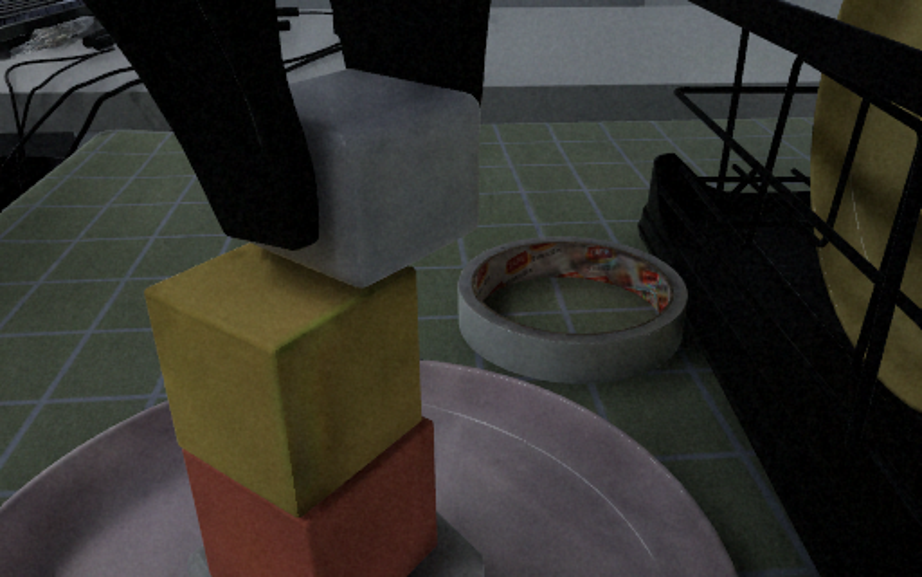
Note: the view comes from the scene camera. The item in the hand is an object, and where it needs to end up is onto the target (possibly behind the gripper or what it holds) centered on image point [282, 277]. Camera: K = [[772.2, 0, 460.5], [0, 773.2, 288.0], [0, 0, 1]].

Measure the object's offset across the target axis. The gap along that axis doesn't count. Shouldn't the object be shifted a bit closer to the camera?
Yes
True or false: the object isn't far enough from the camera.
False
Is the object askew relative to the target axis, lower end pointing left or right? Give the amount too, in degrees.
left, 0.3 degrees
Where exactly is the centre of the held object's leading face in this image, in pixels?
(359, 237)
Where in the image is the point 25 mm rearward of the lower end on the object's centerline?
(350, 106)
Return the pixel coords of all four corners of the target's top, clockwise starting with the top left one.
(139, 288), (287, 223), (419, 266), (275, 350)
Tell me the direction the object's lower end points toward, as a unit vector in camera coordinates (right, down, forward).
[0.00, 0.88, 0.48]
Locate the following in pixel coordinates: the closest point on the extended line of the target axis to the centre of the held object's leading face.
(281, 266)
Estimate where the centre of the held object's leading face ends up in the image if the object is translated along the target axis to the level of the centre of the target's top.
(360, 247)
